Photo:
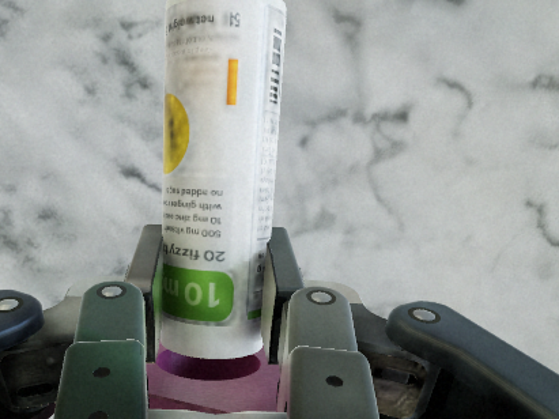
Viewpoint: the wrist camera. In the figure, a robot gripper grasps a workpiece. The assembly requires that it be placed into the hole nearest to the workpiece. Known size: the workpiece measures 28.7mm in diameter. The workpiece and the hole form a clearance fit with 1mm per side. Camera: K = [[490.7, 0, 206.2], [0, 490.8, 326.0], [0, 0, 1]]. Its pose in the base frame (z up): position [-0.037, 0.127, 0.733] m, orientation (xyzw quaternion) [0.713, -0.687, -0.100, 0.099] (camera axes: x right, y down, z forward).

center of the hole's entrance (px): (208, 360)
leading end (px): (211, 341)
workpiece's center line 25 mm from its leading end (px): (215, 252)
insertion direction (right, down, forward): [-0.04, 0.96, 0.28]
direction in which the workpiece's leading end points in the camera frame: [-0.04, 0.96, 0.28]
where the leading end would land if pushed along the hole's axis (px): (210, 366)

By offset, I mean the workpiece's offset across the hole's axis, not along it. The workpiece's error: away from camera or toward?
Toward the camera.

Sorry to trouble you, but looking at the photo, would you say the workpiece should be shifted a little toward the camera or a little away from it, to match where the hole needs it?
away

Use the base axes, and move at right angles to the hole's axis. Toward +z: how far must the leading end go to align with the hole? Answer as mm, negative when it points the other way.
-5.1

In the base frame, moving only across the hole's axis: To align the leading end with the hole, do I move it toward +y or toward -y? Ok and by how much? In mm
0.7 mm +y

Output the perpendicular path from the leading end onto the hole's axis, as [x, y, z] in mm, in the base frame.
[0.0, 0.7, -5.1]

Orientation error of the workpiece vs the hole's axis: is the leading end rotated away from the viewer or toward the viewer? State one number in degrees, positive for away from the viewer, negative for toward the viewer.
0

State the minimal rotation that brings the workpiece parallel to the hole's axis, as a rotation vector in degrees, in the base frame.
[0, 0, 0]
